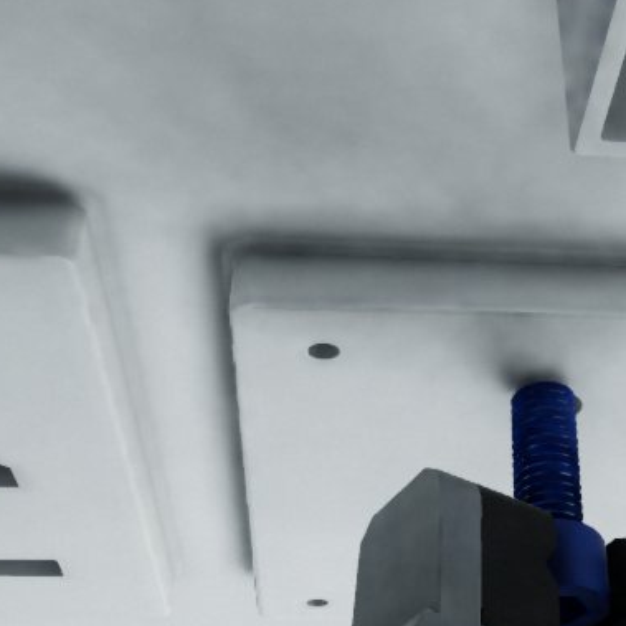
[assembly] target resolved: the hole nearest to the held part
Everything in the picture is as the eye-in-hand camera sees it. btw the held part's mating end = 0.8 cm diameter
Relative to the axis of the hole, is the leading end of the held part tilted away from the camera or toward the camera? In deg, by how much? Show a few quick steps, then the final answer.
Leading end at (542, 398)
20 mm back along its center line: (549, 542)
If it were straight, that would be at (553, 553)
The difference has a component of 8.8 px toward the camera
At about 3.13 px/mm, that's 8.8 / 3.13 = 2.8 mm
Its tail end leans asin(2.8 / 20) = 8° that way, so its leading end points away from the camera
Answer: away, 8°
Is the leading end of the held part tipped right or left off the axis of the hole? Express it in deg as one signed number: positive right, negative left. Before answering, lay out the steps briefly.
Leading end at (542, 398)
20 mm back along its center line: (549, 542)
If it were straight, that would be at (553, 553)
The difference has a component of 2.4 px left
At about 8.67 px/mm, that's 2.4 / 8.67 = 0.3 mm
Its tail end leans asin(0.3 / 20) = 1° that way, so its leading end points right
Answer: 1
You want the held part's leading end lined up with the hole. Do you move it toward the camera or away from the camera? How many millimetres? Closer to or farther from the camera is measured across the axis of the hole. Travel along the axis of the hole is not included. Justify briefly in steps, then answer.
Leading end at (542, 398), hole at (547, 408)
Gap along the axis ≈ 1.5 mm
Pushed straight in, it lands at (542, 388)
Its miss has a component of 20.0 px toward the camera
Scale that way ≈ 3.59 px/mm
Offset = 20.0 / 3.59 = 5.6 mm
Answer: away, 5.6 mm
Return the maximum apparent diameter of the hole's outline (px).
68 px
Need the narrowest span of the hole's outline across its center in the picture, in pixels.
31 px
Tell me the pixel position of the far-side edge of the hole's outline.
(548, 423)
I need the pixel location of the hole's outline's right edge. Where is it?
(581, 405)
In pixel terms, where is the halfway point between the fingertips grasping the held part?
(550, 533)
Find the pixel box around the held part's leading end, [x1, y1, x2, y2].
[510, 379, 574, 417]
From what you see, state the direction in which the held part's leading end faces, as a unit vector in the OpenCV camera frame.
[-0.02, -0.72, 0.69]
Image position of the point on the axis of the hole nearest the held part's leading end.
(548, 418)
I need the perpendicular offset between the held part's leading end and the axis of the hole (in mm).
5.6 mm
